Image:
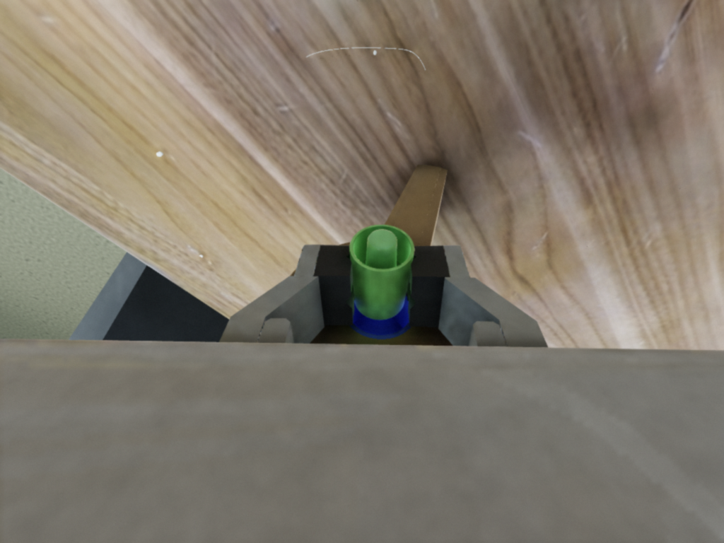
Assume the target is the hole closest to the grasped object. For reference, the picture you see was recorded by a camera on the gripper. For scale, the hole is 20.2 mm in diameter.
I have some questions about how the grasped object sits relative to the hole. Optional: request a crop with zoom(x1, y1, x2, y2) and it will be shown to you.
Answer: zoom(290, 190, 450, 350)
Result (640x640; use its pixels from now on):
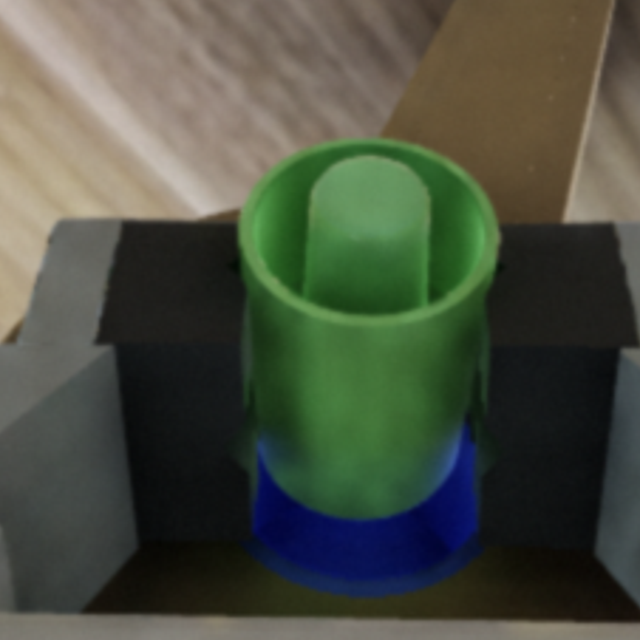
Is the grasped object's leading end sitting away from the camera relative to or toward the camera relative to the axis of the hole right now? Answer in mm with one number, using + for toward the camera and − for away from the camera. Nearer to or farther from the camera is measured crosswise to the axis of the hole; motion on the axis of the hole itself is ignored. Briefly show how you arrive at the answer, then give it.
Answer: Leading end at (357, 436), hole at (359, 472)
Gap along the axis ≈ 1.4 mm
Pushed straight in, it lands at (356, 447)
Its miss has a component of 24.3 px away from the camera
Scale that way ≈ 9.92 px/mm
Offset = 24.3 / 9.92 = 2.4 mm
Answer: -2.4
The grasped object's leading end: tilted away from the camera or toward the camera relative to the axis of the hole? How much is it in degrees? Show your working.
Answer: If it were straight, the grasped object would be seen about 40° from end-on
It's seen about 36° from end-on
Its back end leans 40 - 36 = 4° toward the camera, so its leading end points away from the camera
Answer: 4° away
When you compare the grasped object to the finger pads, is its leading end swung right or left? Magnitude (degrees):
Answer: 2° left
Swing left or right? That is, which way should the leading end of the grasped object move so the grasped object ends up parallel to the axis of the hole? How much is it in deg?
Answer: 1° left
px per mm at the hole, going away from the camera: 10.1
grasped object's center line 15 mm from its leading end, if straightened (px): (369, 300)
